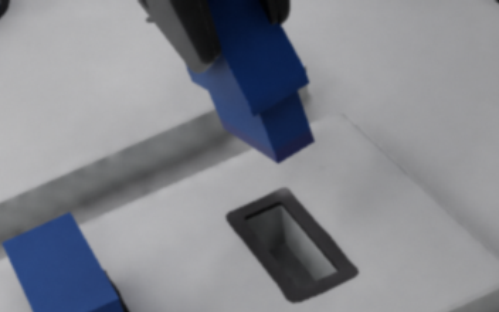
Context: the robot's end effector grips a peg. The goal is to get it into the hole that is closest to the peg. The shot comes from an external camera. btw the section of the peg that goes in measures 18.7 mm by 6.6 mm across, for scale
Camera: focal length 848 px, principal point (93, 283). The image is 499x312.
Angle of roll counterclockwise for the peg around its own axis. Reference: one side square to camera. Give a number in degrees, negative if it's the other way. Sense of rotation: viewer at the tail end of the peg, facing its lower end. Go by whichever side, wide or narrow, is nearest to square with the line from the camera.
+20

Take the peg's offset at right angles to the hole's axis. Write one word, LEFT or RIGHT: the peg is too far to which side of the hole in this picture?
LEFT

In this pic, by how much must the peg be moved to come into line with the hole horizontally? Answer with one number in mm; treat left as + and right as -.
-1.7 mm

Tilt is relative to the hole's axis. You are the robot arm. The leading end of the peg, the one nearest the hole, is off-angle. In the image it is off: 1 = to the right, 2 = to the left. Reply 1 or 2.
1

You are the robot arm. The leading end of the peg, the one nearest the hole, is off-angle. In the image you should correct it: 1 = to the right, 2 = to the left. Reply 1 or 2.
2

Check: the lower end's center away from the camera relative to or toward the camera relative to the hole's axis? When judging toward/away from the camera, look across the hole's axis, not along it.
away

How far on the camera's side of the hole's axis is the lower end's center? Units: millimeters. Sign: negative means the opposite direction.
-8.4

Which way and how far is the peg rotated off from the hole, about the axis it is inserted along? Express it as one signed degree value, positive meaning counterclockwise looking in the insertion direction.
+4°

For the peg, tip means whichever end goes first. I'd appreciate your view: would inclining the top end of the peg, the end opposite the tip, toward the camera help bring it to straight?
Yes

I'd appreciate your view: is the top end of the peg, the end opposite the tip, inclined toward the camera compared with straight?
No
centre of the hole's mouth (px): (289, 242)
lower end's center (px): (266, 134)
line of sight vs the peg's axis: 61 degrees
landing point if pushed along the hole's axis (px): (275, 208)
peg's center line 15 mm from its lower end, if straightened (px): (257, 55)
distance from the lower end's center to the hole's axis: 8.6 mm
